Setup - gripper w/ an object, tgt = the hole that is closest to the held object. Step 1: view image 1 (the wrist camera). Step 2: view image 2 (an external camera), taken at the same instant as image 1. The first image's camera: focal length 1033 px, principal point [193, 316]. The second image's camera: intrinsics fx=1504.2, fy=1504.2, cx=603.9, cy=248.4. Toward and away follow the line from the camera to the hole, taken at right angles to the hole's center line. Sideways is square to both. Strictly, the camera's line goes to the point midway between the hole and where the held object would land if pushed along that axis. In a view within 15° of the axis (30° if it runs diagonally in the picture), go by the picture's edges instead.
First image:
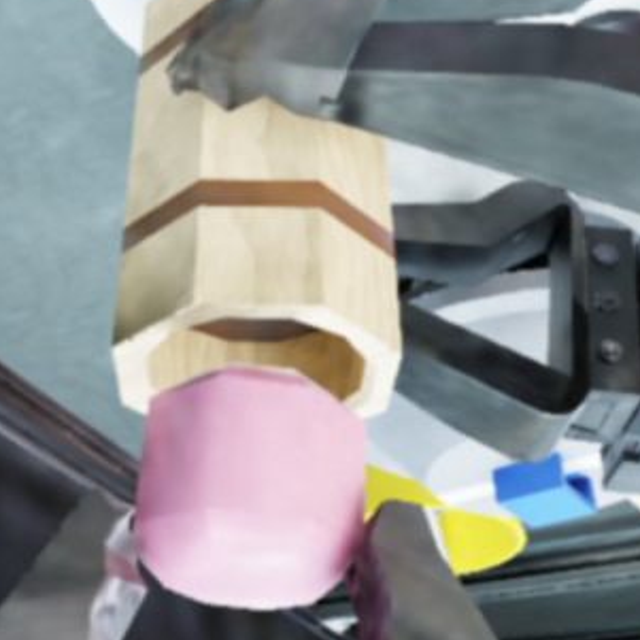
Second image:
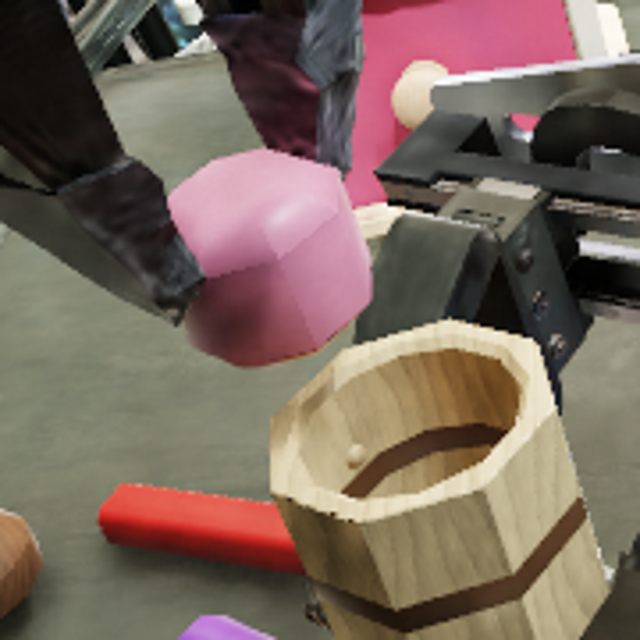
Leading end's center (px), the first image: [255, 397]
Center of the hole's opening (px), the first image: [253, 381]
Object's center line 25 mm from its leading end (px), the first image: [241, 587]
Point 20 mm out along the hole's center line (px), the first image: [252, 504]
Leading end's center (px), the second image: [292, 323]
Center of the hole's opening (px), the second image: [408, 413]
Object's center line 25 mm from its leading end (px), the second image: [233, 188]
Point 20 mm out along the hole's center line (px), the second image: [368, 304]
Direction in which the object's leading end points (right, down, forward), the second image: [0.21, 0.78, 0.59]
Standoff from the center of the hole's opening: 13 mm
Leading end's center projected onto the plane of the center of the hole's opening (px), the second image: [319, 389]
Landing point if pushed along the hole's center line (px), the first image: [256, 315]

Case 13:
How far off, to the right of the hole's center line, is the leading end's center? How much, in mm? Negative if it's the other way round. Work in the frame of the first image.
0

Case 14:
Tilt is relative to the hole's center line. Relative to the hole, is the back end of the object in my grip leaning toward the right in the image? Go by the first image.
No

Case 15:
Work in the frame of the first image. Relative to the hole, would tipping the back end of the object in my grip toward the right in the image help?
Yes

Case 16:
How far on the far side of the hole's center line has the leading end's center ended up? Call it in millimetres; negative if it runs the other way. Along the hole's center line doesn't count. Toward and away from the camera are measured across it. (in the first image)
-18

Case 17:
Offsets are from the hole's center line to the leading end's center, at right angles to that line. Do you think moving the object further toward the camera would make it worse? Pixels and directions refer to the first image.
Yes

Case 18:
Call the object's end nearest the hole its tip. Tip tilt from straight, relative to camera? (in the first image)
2° toward the camera.

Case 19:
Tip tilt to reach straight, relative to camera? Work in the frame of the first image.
2° away from the camera.

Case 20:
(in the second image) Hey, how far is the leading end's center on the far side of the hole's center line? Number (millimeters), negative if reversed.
15
